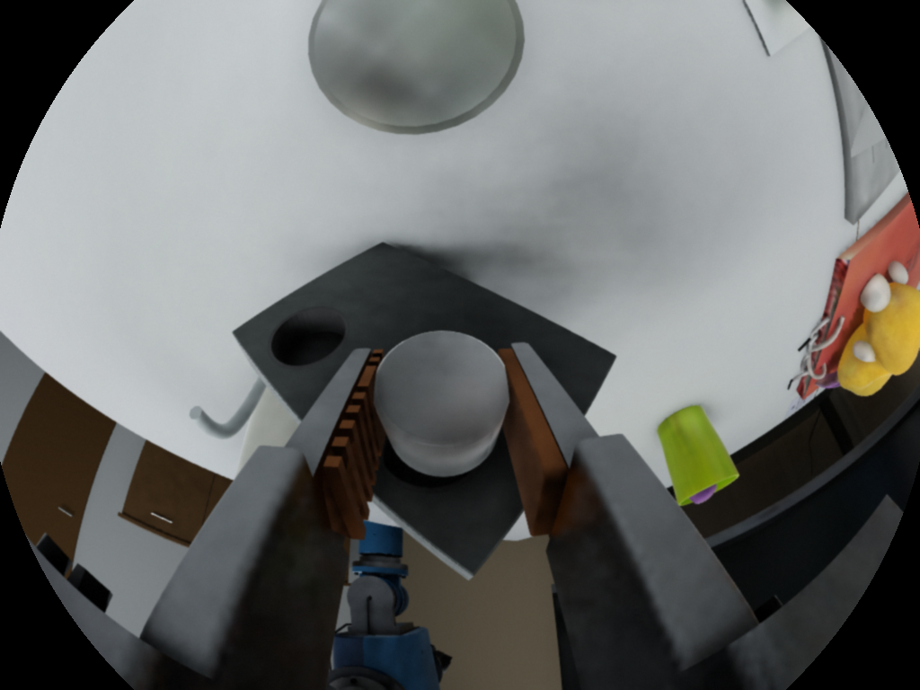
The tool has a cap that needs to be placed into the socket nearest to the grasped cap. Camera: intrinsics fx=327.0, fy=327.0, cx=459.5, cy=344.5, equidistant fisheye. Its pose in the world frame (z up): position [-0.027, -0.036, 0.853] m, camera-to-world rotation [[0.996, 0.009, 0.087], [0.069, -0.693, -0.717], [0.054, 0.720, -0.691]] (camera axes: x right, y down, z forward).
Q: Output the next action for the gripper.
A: Swing the cap's rear end 6° away from the camera, pivoting on its leading end. Move the cap 3.3 mm left. Then slide it straight in.

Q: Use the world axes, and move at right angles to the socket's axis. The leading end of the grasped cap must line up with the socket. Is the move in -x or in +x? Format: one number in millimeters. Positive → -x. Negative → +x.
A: 3.2

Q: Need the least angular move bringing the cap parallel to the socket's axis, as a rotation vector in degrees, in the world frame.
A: [-6, 0, -1]

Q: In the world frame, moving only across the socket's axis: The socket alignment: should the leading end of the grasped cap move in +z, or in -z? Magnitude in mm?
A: 0.2 mm +z

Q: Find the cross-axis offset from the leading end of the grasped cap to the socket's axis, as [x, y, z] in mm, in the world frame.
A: [-3.2, -0.1, 0.2]

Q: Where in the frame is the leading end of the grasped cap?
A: (443, 422)

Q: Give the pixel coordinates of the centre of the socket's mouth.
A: (430, 436)

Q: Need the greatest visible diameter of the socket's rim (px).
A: 108

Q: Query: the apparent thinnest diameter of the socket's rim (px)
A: 94

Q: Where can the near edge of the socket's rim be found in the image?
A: (433, 487)

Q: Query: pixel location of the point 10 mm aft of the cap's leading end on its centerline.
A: (442, 402)

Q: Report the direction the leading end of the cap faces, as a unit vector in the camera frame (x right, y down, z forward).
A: [-0.02, 0.61, 0.79]

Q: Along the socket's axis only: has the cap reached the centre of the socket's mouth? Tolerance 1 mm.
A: no

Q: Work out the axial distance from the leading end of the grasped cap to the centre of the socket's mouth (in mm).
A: 6.2

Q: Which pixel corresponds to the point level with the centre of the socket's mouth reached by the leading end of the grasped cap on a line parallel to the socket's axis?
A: (443, 435)
